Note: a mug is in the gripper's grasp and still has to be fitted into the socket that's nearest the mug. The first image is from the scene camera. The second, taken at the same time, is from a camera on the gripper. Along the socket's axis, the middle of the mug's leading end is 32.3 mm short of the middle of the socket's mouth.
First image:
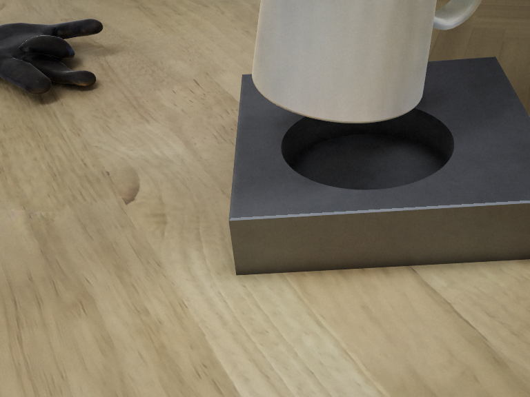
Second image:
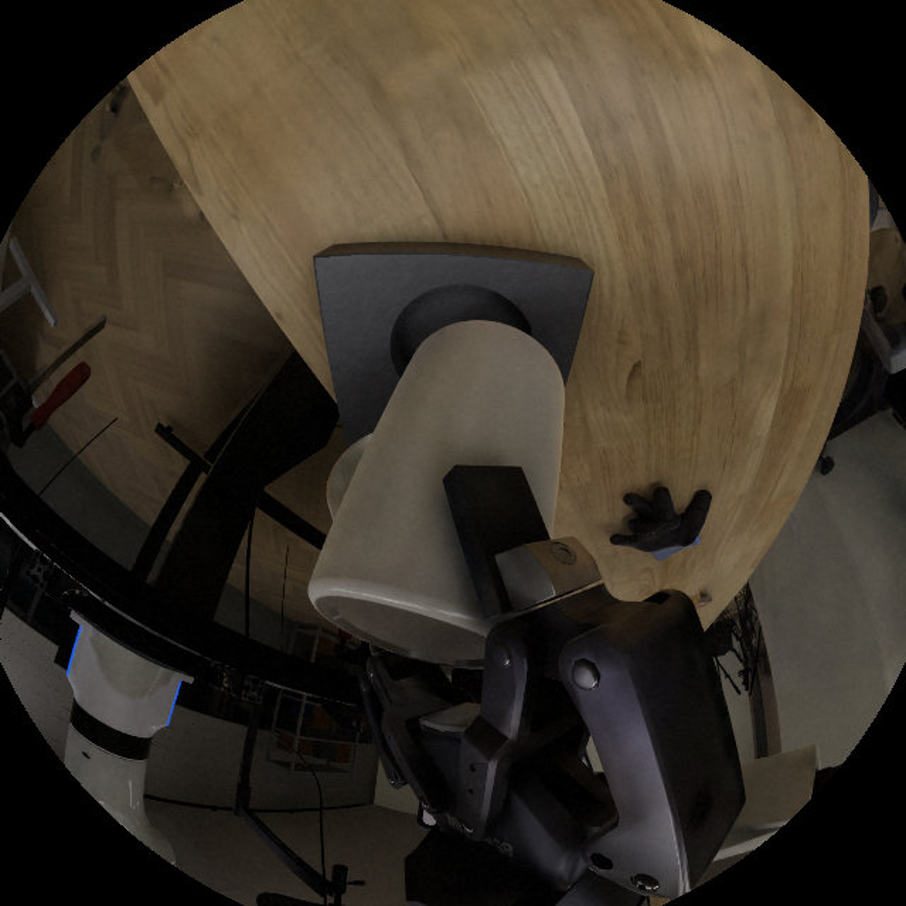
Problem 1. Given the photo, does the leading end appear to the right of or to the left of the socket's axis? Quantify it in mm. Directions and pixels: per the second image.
14 mm right
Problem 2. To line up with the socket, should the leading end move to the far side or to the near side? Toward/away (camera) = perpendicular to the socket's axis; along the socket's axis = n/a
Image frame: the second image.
near side
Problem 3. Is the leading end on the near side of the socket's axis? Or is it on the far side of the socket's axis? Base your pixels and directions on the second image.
far side
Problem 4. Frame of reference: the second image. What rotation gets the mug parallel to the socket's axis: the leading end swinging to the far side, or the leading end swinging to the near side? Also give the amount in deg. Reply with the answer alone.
1° to the near side
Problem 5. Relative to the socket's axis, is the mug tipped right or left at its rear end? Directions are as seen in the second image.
left
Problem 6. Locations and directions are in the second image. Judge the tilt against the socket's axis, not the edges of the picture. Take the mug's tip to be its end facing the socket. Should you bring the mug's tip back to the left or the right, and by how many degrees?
The left, 9°
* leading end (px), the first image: (336, 82)
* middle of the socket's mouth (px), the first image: (366, 142)
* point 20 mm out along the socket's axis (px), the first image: (366, 107)
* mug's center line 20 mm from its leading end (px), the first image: (341, 44)
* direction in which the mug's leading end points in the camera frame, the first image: [-0.07, 0.81, 0.58]
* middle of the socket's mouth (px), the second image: (462, 353)
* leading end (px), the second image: (484, 393)
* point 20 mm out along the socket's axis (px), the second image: (460, 370)
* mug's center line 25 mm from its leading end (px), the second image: (476, 421)
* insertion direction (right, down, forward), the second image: [0.07, -0.71, 0.70]
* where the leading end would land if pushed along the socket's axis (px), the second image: (484, 362)
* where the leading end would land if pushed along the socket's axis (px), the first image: (338, 138)
